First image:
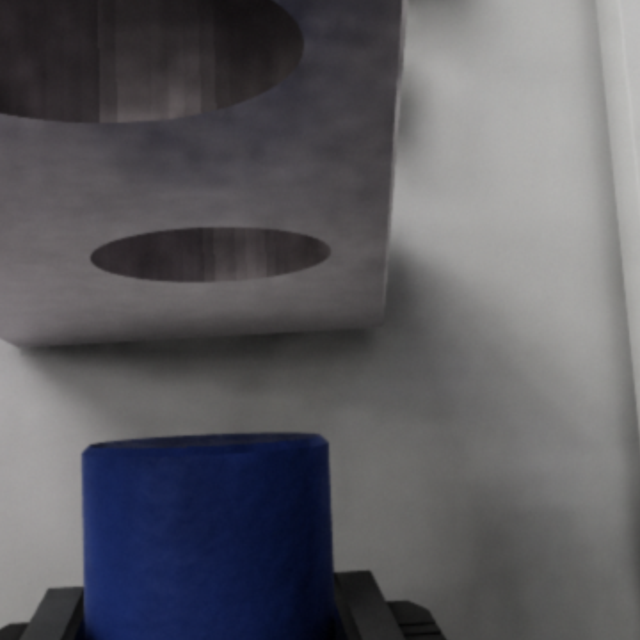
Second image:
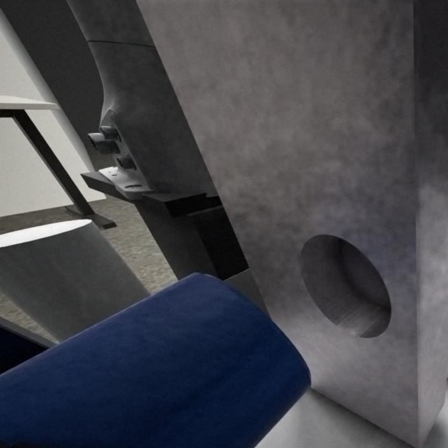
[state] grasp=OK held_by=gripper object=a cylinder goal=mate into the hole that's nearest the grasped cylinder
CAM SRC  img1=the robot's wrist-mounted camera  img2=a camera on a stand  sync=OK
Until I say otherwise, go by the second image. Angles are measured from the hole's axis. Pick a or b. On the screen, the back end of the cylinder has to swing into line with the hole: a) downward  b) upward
b

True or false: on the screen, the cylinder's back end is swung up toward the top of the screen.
False

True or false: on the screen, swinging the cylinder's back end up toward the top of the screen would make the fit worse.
False

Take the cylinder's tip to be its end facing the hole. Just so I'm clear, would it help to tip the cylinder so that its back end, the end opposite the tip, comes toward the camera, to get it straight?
Yes

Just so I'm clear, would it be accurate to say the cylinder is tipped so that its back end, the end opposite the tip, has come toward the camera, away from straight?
No

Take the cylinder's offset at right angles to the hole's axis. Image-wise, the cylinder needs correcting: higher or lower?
Lower

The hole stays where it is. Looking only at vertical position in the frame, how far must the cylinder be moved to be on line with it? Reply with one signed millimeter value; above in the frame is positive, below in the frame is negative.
-3.0 mm
